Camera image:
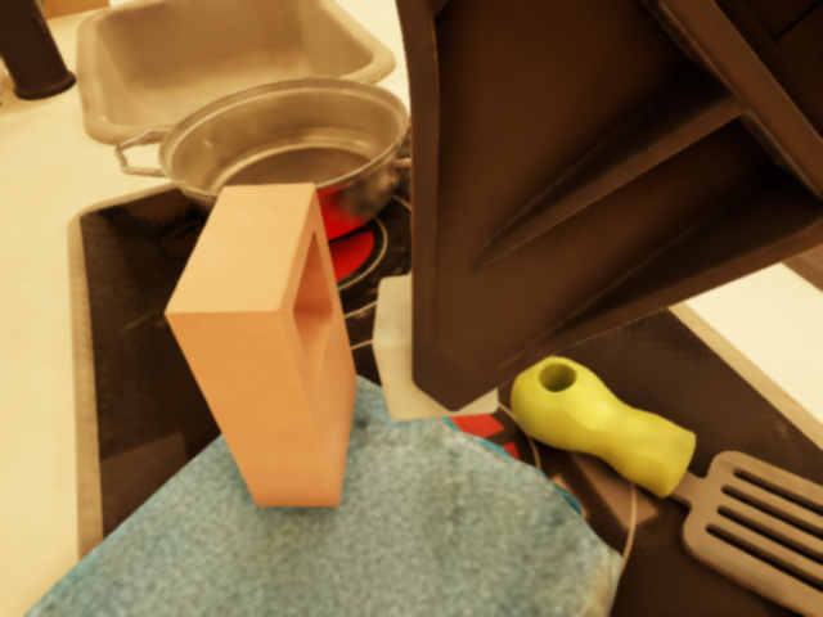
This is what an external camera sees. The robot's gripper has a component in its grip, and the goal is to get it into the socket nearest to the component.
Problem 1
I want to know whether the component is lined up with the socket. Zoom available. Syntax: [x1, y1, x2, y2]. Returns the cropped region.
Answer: [130, 120, 570, 560]
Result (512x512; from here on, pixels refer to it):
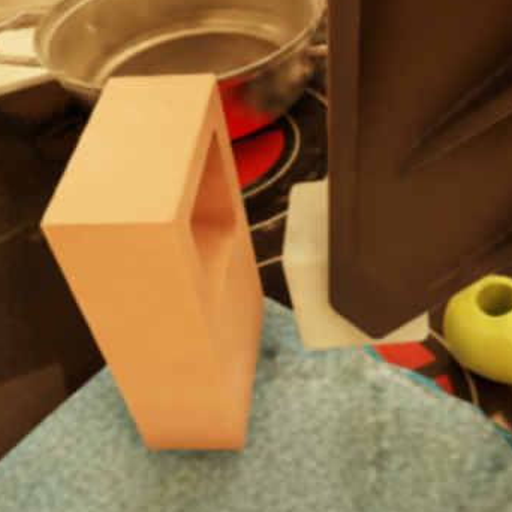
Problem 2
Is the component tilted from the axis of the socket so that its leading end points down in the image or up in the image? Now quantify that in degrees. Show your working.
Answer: Leading end at (296, 265)
10 mm back along its center line: (347, 260)
If it were straight, that would be at (348, 264)
The difference has a component of 4.4 px up in the image
At about 5.22 px/mm, that's 4.4 / 5.22 = 0.8 mm
Its back end leans asin(0.8 / 10) = 5° that way, so its leading end points down in the image
So: Down, 5 degrees
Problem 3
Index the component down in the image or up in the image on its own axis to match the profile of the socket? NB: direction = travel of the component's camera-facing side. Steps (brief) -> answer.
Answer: Across its leading end, its midline runs from (285, 218) to (306, 308)
Matched to the socket, that would run from (284, 223) to (306, 303)
So it's rolled about 6° up in the image
So: Down
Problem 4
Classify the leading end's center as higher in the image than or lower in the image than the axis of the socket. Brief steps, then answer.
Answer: Leading end at (296, 265), socket at (215, 222)
Gap along the axis ≈ 14.3 mm
Pushed straight in, it lands at (223, 266)
Its miss has a component of 44.7 px down in the image
Scale that way ≈ 5.23 px/mm
Offset = 44.7 / 5.23 = 8.5 mm
So: Lower
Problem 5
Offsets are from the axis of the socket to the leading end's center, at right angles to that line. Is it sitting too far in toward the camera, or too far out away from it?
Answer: Too far out away from it
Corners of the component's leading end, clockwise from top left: (289, 181), (309, 268), (303, 353), (279, 262)
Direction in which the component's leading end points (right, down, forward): [-0.99, 0.10, 0.12]
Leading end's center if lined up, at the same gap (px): (291, 220)
